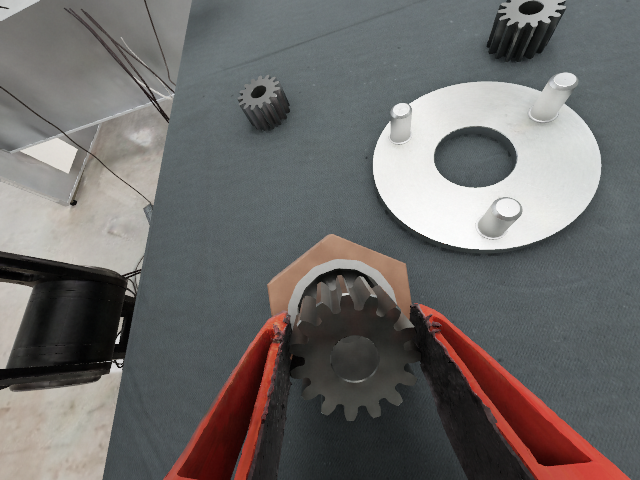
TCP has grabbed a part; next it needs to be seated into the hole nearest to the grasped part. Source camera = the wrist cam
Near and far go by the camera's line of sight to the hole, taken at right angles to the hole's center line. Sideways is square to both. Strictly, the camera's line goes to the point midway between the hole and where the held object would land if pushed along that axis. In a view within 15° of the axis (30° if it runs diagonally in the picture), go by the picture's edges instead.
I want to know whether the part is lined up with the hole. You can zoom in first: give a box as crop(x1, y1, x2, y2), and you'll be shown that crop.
crop(260, 210, 460, 410)
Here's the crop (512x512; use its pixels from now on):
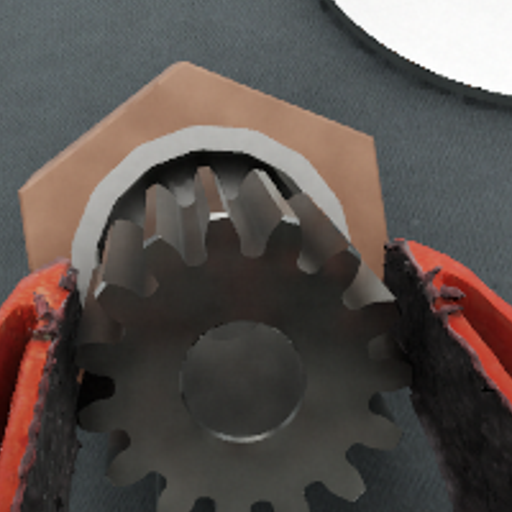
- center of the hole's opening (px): (213, 267)
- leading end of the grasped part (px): (222, 294)
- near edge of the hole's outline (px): (160, 162)
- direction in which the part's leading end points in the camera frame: [0.01, -0.09, 1.00]
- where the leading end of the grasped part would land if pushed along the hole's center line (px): (211, 271)
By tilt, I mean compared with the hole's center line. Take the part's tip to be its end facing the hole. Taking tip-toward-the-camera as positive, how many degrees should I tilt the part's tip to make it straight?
-3 degrees
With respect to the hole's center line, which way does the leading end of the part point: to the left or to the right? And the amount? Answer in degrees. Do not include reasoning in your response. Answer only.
right, 6°
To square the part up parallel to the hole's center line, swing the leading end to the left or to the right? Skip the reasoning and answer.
left
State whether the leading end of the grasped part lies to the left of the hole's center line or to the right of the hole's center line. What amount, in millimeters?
left, 1 mm
